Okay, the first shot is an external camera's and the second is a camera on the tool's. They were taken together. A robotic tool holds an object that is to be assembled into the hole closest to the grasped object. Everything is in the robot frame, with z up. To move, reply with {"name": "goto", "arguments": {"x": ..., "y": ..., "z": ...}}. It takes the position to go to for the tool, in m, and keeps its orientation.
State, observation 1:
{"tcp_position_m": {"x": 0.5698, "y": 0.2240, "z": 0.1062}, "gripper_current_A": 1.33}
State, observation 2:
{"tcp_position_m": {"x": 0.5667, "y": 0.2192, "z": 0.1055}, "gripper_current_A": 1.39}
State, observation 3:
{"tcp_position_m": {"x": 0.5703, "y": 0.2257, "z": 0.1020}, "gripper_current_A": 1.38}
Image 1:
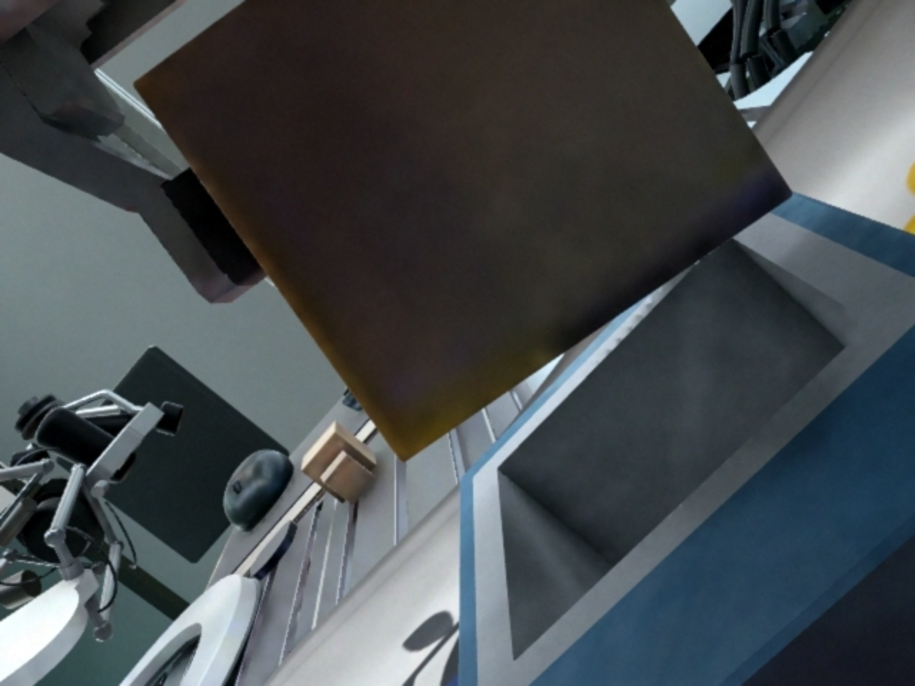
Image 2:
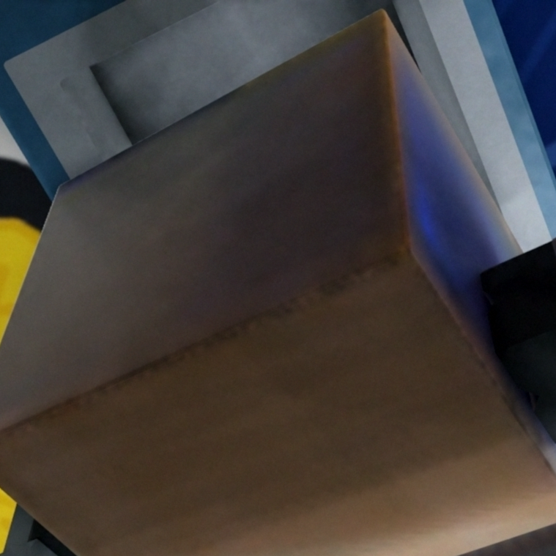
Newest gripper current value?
1.38 A
